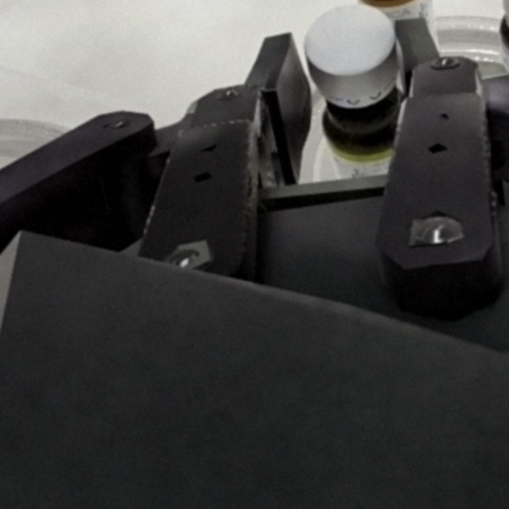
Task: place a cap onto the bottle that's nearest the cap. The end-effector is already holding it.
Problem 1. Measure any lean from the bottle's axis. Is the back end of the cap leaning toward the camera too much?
Yes
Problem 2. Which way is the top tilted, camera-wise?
Toward the camera.
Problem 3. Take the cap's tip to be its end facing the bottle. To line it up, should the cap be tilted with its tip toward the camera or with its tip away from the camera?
Tilt it 9° with its tip toward the camera.
